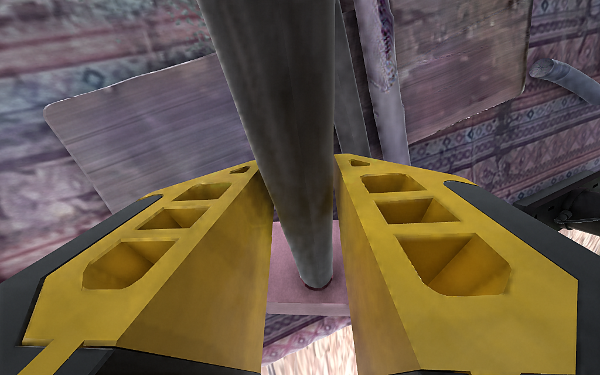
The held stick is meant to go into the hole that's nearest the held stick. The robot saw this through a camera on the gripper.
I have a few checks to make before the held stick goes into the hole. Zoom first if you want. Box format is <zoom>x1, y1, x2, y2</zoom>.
<zoom>240, 190, 370, 320</zoom>
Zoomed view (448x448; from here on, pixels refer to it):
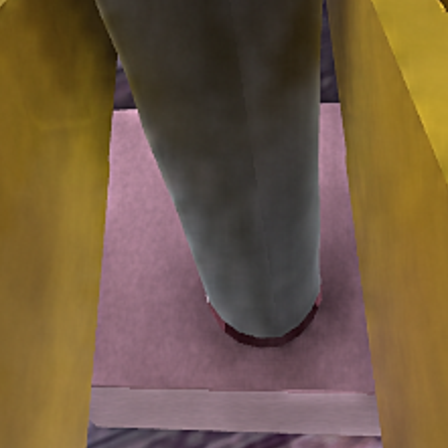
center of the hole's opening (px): [263, 286]
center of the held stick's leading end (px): [262, 277]
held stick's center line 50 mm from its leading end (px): [241, 161]
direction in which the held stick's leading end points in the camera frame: [0.12, 0.63, 0.77]
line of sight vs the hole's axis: 20°
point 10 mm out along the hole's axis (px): [258, 267]
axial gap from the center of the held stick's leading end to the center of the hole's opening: 9 mm
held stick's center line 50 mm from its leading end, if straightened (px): [230, 144]
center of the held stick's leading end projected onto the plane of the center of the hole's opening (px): [266, 294]
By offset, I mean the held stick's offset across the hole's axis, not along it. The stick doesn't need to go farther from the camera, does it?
Yes, it does.
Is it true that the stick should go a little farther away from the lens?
Yes
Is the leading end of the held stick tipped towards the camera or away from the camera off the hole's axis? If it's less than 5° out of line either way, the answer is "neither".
neither
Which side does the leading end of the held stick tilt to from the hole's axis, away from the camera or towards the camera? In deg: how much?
away, 3°
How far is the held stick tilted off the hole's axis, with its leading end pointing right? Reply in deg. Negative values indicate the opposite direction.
-1
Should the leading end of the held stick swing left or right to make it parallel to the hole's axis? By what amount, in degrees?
right, 1°
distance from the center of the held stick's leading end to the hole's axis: 2 mm
